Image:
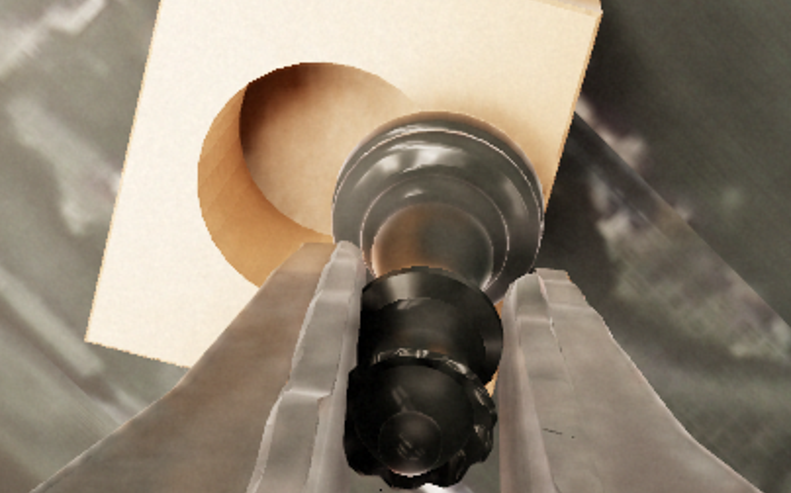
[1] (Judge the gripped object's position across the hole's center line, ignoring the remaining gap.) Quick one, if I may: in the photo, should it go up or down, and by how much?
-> Up, 1.0 mm
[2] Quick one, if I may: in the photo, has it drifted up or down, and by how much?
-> Down, 1.0 mm
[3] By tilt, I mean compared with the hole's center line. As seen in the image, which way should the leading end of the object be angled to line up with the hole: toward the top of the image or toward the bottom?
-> bottom
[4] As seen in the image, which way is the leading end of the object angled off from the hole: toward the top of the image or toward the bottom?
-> top
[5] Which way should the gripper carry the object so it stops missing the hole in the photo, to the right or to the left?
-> It should carry it to the left.
